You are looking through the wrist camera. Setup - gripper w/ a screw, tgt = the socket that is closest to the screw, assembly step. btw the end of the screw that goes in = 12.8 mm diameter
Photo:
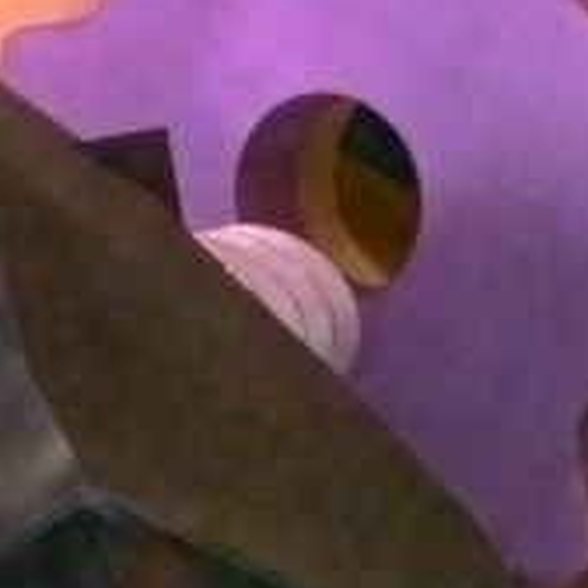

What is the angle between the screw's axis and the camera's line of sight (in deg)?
27°

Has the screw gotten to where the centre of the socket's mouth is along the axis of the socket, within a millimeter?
Yes

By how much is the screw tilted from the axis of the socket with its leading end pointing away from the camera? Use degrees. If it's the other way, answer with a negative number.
3

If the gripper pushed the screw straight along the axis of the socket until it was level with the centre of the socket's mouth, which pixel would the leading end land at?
[292, 310]

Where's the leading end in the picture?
[286, 311]

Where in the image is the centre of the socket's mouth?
[324, 197]

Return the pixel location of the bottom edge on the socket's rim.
[346, 301]

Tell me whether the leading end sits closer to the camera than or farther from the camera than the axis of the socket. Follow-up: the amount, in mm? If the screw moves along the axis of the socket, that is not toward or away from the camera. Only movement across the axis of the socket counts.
Farther, 4.0 mm
